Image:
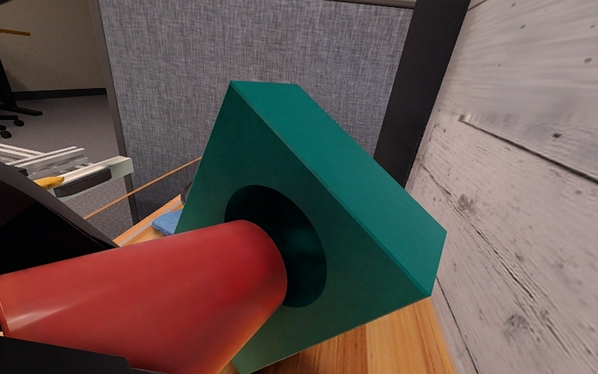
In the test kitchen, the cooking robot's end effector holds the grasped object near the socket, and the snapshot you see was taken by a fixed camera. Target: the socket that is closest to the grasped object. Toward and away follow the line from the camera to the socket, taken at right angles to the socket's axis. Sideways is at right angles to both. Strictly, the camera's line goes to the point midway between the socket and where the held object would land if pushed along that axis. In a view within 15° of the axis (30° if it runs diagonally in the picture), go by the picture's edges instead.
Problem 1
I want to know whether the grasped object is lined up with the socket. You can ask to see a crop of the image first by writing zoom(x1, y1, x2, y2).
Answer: zoom(70, 4, 440, 374)
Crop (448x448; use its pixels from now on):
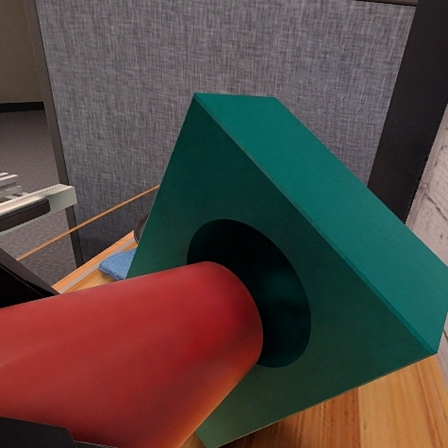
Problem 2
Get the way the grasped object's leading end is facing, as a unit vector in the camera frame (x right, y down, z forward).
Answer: [0.58, -0.17, 0.79]
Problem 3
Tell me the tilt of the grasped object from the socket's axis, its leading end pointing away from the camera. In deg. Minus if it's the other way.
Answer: 4
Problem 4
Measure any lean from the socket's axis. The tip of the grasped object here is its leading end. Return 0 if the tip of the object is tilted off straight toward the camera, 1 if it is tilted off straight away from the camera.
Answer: 1
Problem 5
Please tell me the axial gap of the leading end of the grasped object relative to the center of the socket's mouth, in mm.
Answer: 2.3
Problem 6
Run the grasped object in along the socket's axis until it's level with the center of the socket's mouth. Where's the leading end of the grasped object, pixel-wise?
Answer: [224, 312]
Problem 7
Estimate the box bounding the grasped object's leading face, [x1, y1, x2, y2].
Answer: [183, 260, 264, 371]
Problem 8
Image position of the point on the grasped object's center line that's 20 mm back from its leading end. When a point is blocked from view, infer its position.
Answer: [155, 353]
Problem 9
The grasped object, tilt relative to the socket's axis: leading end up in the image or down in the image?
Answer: down
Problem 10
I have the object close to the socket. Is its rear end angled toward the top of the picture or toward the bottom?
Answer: Top
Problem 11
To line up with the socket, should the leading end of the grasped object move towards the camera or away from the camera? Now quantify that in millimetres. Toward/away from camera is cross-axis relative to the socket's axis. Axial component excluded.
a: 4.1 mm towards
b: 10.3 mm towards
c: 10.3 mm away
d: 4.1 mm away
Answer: b
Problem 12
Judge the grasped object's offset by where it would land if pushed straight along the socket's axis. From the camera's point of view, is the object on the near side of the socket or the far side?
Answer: The far side.
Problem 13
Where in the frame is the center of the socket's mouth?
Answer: [240, 295]
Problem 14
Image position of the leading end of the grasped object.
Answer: [219, 316]
